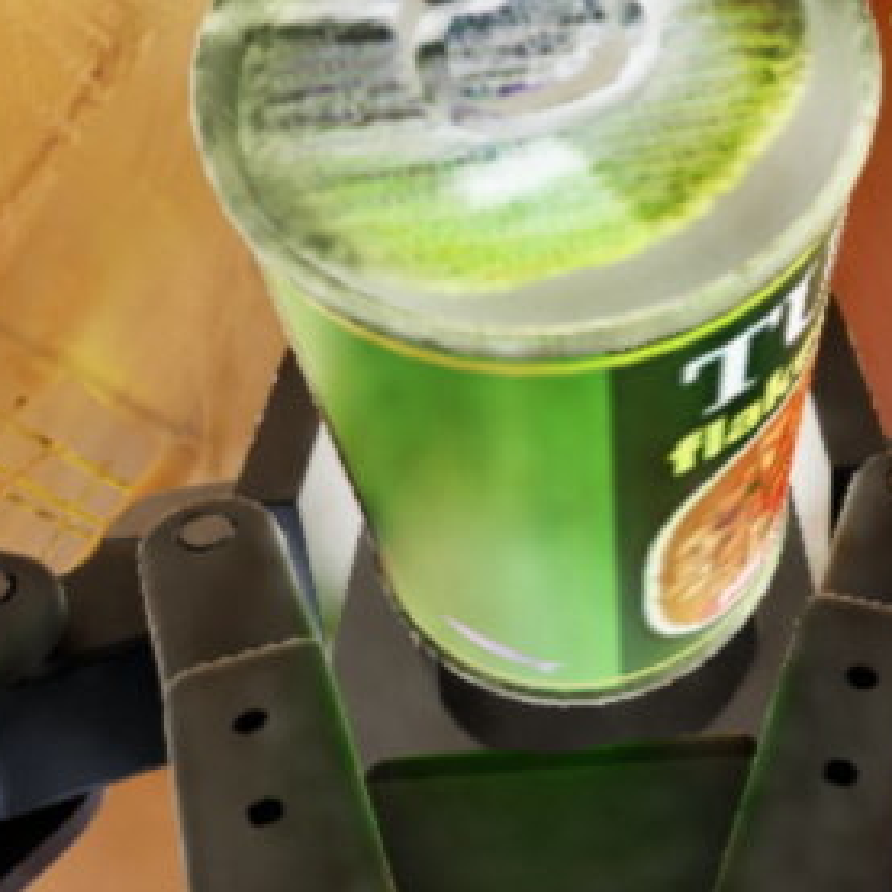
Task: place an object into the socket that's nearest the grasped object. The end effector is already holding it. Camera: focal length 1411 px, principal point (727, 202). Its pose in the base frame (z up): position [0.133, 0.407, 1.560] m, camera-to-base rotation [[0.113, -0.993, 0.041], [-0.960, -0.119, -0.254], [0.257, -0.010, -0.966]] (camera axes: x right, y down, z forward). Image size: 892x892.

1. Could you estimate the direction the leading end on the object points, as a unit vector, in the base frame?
[-0.54, -0.23, -0.81]
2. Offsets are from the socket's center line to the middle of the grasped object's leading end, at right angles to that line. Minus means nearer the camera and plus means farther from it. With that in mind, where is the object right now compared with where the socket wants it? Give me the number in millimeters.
-2.7 mm
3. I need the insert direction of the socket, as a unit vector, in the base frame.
[-0.54, -0.25, -0.81]
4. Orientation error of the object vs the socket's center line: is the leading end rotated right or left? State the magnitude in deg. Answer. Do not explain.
left, 1°
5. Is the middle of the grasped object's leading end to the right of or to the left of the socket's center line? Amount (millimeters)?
right, 0.4 mm
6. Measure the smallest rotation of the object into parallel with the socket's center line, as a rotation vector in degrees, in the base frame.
[-1, 0, 1]
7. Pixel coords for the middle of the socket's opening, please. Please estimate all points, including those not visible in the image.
(590, 592)
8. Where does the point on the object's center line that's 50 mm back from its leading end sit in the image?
(563, 294)
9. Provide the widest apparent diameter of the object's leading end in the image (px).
419 px
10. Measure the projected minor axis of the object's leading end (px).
387 px
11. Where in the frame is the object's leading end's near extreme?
(609, 703)
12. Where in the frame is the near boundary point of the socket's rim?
(615, 773)
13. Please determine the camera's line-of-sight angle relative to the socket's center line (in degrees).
20°
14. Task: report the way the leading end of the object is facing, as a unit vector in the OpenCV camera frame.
[-0.05, 0.57, 0.82]
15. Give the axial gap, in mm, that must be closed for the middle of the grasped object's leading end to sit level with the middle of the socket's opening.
43.7 mm
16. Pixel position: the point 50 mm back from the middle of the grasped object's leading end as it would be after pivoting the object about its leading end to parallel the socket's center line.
(553, 294)
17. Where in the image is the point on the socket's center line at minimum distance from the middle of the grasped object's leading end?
(574, 476)
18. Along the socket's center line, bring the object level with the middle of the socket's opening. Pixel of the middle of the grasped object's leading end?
(596, 609)
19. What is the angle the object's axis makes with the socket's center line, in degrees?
1°
